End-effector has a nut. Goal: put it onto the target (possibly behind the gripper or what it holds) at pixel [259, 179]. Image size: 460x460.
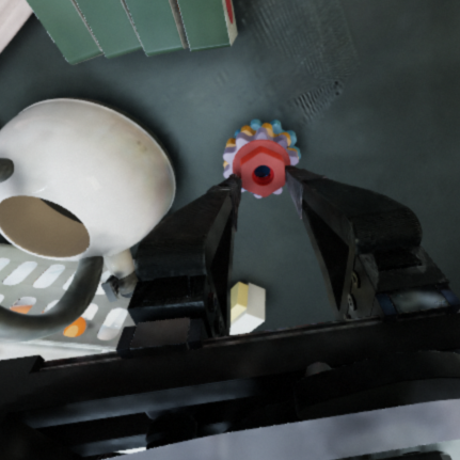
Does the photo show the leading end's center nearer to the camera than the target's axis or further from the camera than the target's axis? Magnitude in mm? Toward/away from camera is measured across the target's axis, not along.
Nearer, 13.8 mm

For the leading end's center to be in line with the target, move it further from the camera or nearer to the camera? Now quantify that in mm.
Further, 13.8 mm

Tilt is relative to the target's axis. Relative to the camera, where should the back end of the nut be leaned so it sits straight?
Away from the camera

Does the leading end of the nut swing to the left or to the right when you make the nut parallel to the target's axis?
Right

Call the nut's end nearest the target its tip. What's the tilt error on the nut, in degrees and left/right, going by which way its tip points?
5° left
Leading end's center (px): x=261, y=166
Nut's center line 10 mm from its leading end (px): x=262, y=173
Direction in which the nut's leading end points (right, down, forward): [-0.07, -0.38, 0.92]
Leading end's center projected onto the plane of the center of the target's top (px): x=261, y=161
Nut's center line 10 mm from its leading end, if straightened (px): x=261, y=176
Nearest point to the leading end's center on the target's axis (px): x=258, y=185
